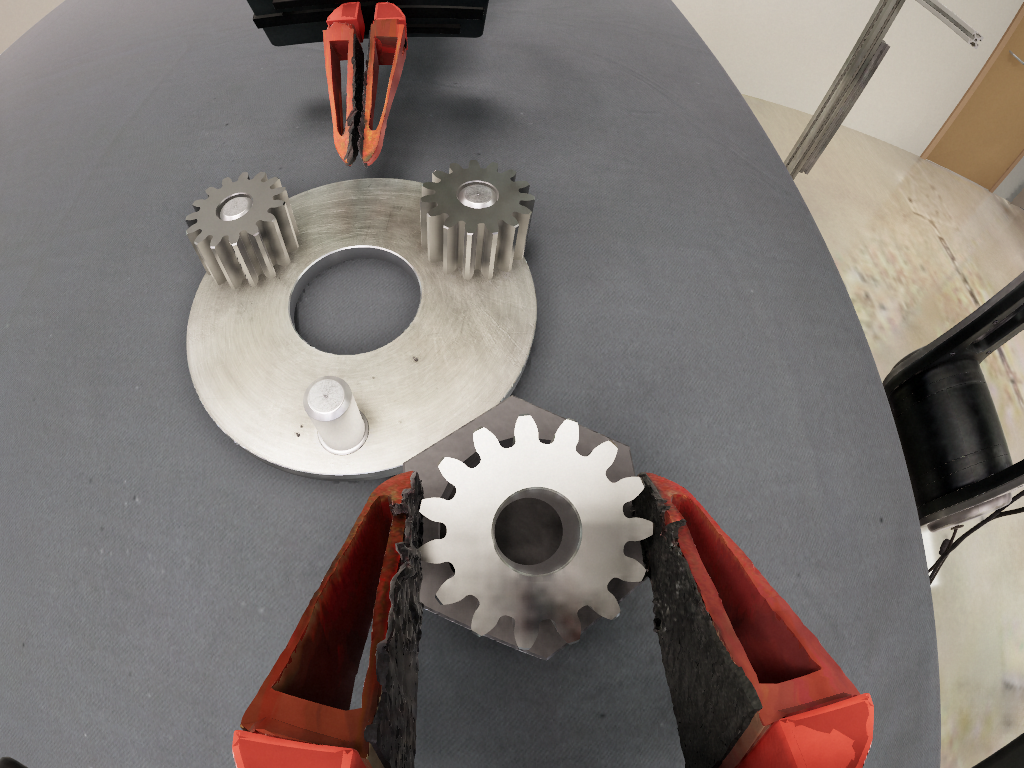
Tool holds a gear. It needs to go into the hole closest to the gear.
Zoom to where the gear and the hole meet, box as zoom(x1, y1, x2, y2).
zoom(370, 390, 700, 720)
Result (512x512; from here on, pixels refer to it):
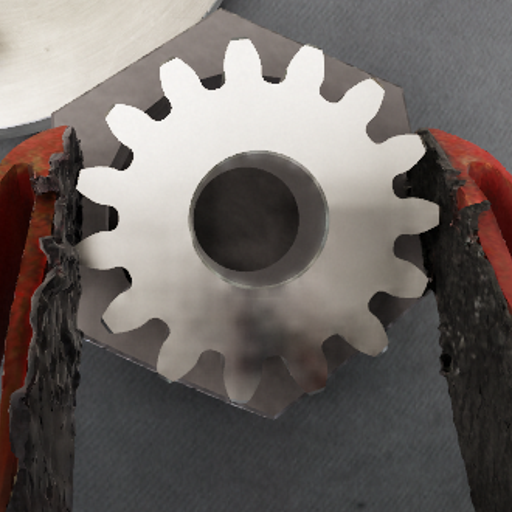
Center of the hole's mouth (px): [246, 203]
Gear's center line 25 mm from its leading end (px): [259, 220]
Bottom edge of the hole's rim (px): [247, 343]
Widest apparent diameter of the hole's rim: 278 px
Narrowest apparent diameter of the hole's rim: 267 px
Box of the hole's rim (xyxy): [106, 72, 381, 341]
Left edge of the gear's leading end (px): [98, 214]
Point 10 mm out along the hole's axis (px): [256, 189]
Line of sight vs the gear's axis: 3°
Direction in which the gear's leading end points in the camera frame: [-0.03, 0.28, 0.96]

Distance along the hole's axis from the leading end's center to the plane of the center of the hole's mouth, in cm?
Unclear from nearly end-on: about 0 to 1.2 cm. A look from the side would help.
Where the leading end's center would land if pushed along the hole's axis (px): [237, 231]

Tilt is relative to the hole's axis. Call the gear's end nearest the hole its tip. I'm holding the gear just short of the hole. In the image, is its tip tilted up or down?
Up

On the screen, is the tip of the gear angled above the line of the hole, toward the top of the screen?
Yes

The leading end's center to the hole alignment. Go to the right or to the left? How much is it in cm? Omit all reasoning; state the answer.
Right, 0.2 cm

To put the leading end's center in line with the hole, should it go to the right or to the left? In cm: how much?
Right, 0.2 cm

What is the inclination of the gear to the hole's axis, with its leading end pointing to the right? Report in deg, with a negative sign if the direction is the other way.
5

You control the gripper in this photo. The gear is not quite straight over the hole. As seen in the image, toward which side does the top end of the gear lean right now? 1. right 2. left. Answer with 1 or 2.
2

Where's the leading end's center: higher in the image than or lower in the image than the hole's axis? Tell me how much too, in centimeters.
Lower, 0.5 cm

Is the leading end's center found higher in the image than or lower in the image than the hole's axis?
Lower
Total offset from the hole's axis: 0.5 cm
